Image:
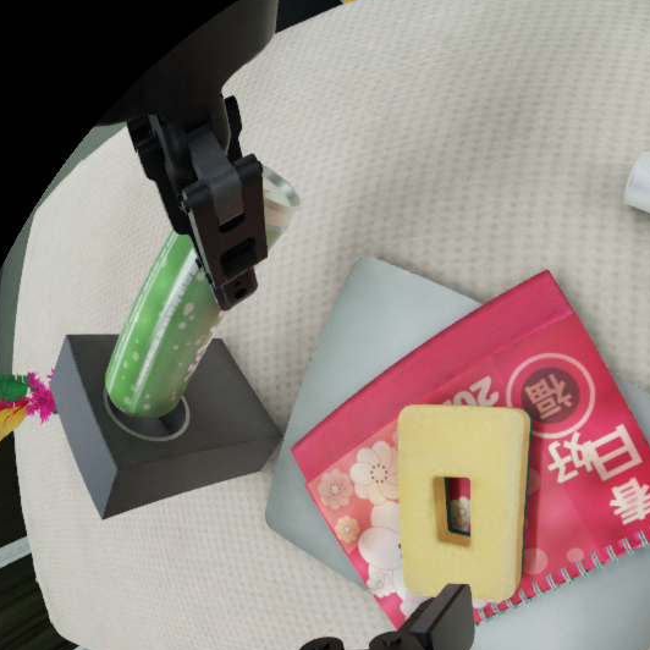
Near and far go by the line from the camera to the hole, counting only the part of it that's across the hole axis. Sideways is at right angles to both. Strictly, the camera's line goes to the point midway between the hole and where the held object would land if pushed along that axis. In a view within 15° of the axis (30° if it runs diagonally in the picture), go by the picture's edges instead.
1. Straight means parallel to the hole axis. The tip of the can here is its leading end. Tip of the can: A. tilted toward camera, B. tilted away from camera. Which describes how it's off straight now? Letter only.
B
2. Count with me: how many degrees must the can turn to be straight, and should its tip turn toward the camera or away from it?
3.8 degrees, toward the camera.
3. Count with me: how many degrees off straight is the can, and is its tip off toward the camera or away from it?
3.8 degrees, away from the camera.
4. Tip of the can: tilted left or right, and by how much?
Right by 2.4°
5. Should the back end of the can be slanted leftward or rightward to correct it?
It should be slanted rightward.
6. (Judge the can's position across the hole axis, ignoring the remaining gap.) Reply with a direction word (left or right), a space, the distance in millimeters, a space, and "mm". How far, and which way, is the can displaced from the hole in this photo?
left 7.8 mm
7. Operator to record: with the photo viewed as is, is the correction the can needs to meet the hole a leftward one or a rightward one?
Rightward
